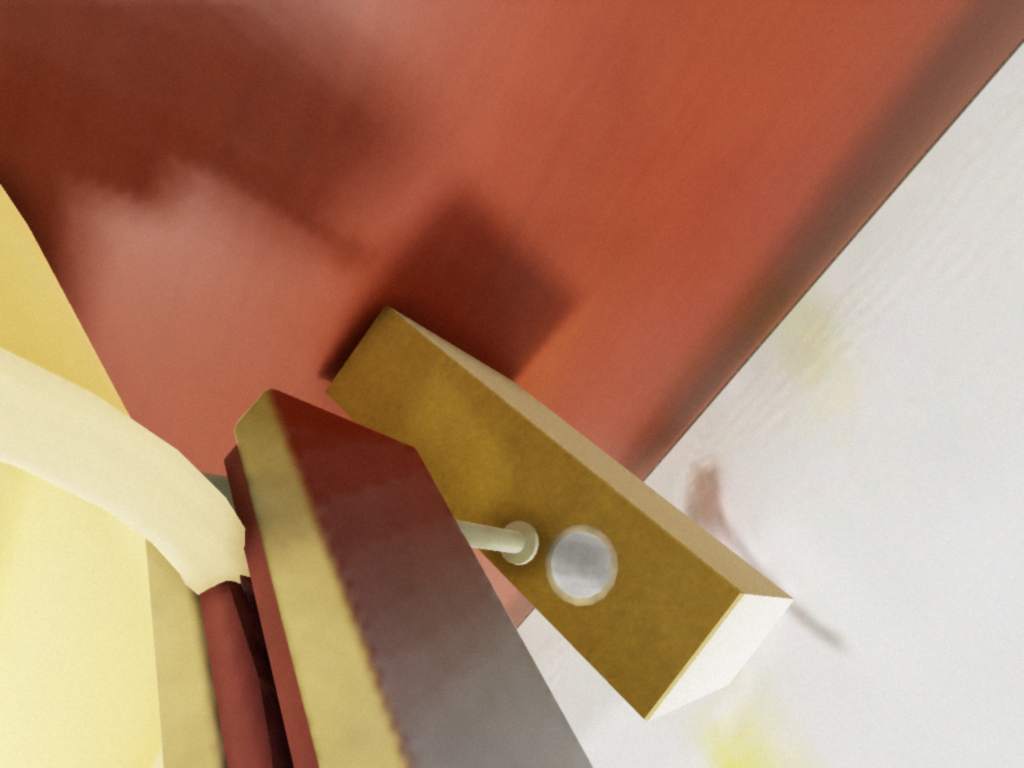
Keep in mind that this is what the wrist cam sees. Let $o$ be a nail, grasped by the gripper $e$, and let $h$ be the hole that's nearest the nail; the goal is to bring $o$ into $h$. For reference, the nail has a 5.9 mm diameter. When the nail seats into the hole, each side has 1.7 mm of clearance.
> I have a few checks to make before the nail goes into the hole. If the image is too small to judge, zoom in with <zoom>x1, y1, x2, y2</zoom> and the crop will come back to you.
<zoom>450, 470, 660, 680</zoom>
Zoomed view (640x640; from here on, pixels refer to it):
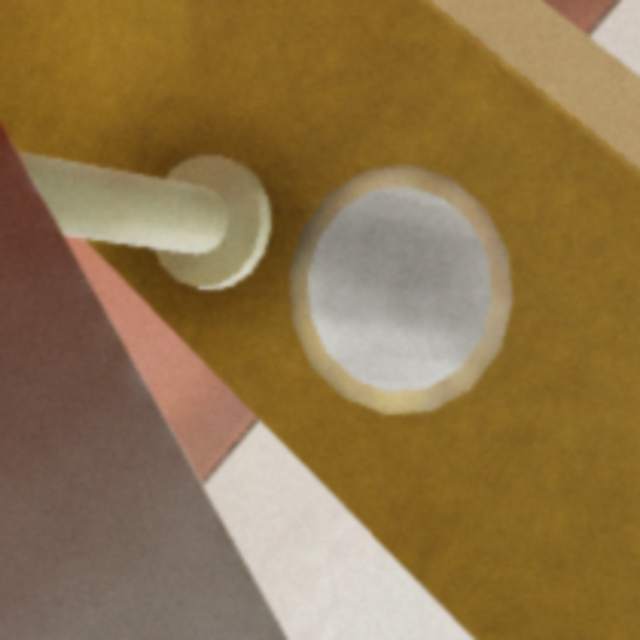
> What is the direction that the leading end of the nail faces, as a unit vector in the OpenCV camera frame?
[0.52, 0.28, 0.81]
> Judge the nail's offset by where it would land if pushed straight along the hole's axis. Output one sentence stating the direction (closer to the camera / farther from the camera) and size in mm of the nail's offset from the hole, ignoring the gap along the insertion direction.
The nail is 6.9 mm farther from the camera.
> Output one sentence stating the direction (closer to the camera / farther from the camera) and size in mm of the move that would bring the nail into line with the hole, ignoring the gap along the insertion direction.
Move it 6.9 mm closer to the camera.
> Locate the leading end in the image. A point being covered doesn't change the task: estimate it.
(214, 222)
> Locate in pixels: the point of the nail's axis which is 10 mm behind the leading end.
(92, 202)
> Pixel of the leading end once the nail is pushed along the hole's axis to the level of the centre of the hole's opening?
(273, 232)
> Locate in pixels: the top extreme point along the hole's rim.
(410, 186)
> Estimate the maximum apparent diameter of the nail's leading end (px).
133 px
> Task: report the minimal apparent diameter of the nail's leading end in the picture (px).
109 px
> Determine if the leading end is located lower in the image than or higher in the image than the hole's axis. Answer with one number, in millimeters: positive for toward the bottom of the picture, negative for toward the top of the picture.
-1.6
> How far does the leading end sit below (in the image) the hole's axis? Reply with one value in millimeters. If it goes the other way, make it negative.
-1.6
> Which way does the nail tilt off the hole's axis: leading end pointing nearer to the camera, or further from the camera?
nearer
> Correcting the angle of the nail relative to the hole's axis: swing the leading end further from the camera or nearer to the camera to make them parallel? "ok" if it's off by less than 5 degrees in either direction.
ok
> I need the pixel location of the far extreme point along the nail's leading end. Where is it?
(160, 213)
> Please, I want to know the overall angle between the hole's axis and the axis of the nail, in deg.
3 degrees
